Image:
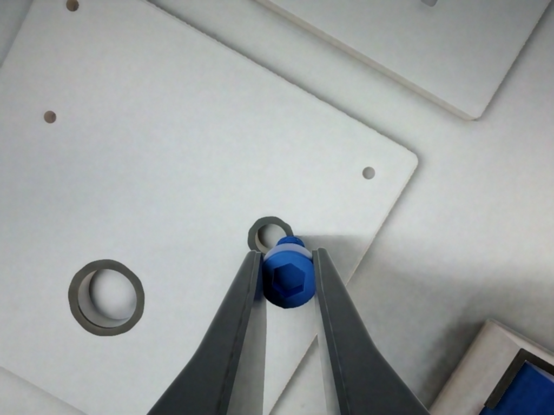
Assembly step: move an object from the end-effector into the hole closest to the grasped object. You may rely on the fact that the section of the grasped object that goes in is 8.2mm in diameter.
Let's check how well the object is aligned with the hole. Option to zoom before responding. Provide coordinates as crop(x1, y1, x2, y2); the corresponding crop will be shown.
crop(230, 160, 360, 290)
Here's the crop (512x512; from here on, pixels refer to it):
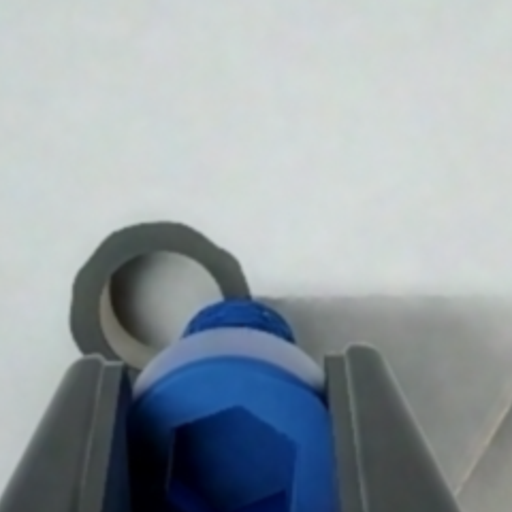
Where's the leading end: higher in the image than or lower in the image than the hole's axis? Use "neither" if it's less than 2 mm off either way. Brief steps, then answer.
Leading end at (237, 355), hole at (161, 314)
Gap along the axis ≈ 1.2 mm
Pushed straight in, it lands at (237, 352)
Its miss has a component of 37.7 px toward the bottom of the picture
Scale that way ≈ 14.2 px/mm
Offset = 37.7 / 14.2 = 2.7 mm
Final answer: lower
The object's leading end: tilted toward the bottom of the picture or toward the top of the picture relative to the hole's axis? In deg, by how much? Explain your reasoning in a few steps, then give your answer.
Leading end at (237, 355)
20 mm back along its center line: (232, 432)
If it were straight, that would be at (232, 419)
The difference has a component of 12.4 px toward the bottom of the picture
At about 16.8 px/mm, that's 12.4 / 16.8 = 0.7 mm
Its rear end leans asin(0.7 / 20) = 2° that way, so its leading end points toward the top of the picture
Final answer: up, 2°
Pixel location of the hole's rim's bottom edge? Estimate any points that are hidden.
(161, 376)
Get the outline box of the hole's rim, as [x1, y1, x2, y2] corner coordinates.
[97, 250, 225, 376]
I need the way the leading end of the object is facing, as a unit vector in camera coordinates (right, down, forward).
[0.04, -0.14, 0.99]
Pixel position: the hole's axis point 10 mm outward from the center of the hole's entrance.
(153, 340)
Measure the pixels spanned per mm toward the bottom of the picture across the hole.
14.2
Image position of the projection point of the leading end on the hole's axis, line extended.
(160, 316)
